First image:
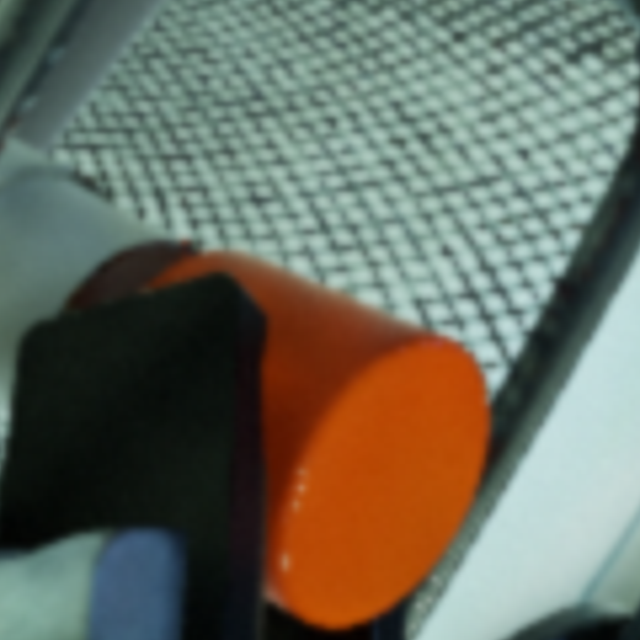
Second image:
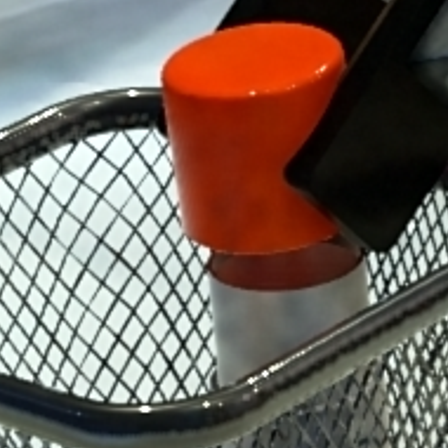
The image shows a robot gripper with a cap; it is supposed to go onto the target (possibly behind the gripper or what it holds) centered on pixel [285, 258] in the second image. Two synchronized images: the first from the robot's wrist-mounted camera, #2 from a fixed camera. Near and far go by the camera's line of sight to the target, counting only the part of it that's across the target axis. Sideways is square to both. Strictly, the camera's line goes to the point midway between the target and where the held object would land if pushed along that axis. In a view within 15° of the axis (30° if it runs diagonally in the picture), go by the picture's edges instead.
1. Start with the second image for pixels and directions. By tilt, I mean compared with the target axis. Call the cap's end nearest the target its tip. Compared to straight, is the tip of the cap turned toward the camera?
No
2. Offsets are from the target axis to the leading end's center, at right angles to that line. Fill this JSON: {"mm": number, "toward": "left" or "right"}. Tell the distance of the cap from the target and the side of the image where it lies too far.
{"mm": 1.4, "toward": "left"}
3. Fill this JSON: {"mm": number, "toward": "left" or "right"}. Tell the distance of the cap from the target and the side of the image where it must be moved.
{"mm": 1.4, "toward": "right"}
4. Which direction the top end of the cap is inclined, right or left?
It is inclined to the left.
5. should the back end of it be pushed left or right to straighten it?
right
